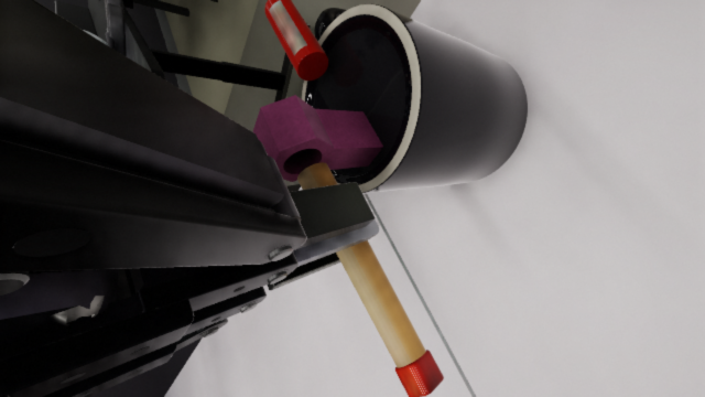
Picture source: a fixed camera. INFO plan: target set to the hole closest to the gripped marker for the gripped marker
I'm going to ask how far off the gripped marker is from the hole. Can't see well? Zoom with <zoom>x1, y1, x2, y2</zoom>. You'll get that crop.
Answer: <zoom>230, 130, 410, 310</zoom>
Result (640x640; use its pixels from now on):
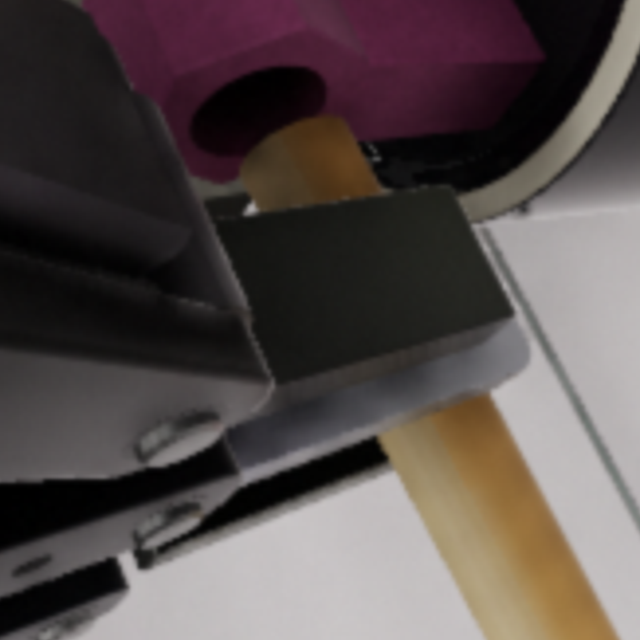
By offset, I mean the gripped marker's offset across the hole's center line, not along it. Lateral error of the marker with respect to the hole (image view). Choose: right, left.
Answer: Right
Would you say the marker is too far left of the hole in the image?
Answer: No
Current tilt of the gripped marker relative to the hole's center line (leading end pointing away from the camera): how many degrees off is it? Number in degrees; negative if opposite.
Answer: -5
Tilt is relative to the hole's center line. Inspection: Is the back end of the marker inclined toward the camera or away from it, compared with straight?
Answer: The back end is inclined 5° away from the camera.
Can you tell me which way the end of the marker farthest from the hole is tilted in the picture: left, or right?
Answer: Right
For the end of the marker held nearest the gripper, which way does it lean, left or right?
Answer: right
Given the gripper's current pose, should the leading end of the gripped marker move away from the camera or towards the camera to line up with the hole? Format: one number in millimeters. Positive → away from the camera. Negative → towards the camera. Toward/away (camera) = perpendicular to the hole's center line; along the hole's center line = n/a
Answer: -8.6
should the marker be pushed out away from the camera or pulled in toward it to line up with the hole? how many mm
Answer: pulled in toward the camera, 8.6 mm
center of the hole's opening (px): (259, 112)
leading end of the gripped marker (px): (294, 151)
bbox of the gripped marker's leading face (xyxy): [239, 115, 348, 186]
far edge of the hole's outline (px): (275, 145)
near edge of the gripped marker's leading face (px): (284, 127)
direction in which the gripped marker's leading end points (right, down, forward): [-0.47, -0.83, 0.29]
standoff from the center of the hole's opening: 1.0 mm
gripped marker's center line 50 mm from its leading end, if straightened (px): (490, 581)
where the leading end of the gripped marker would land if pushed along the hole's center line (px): (291, 144)
